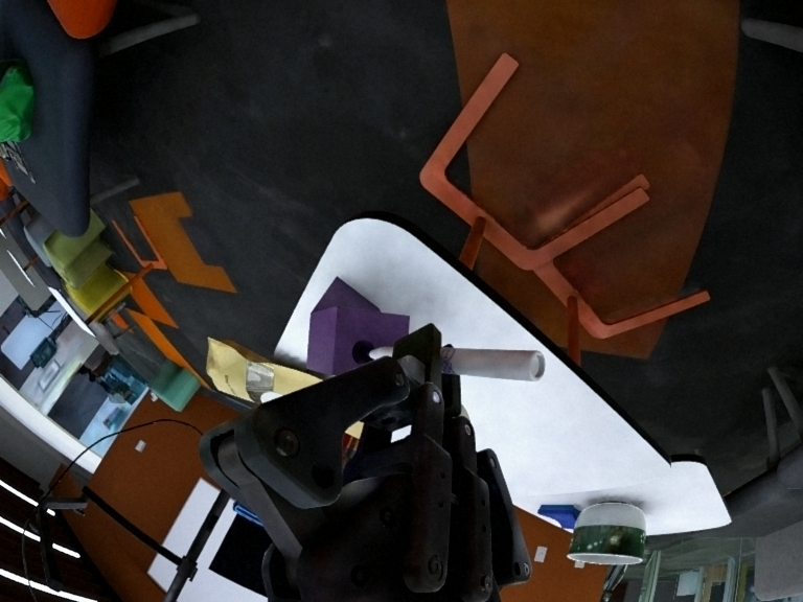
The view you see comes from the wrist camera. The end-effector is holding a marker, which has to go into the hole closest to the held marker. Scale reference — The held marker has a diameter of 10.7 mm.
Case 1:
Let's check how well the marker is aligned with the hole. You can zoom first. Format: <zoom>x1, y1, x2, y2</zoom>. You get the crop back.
<zoom>290, 290, 400, 400</zoom>
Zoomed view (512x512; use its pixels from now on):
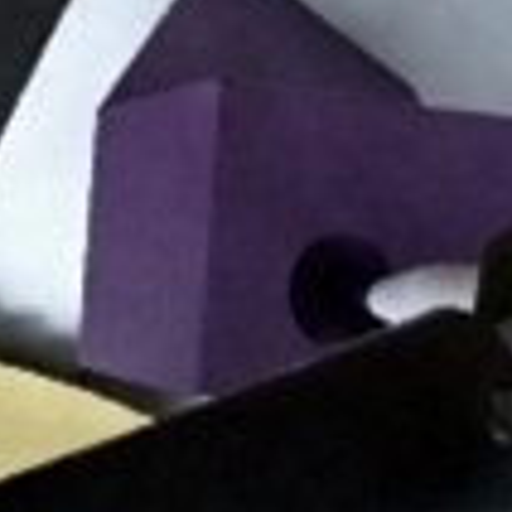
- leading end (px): (352, 295)
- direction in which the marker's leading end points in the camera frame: [-0.59, 0.07, 0.80]
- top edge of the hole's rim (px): (346, 232)
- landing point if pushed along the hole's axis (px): (342, 294)
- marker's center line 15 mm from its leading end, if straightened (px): (408, 298)
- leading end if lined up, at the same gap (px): (353, 292)
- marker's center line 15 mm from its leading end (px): (420, 301)
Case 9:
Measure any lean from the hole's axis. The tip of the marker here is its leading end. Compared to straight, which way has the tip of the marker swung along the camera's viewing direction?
Toward the camera
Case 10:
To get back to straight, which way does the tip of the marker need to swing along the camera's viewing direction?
Away from the camera
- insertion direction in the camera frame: [-0.51, 0.10, 0.86]
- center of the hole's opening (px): (342, 292)
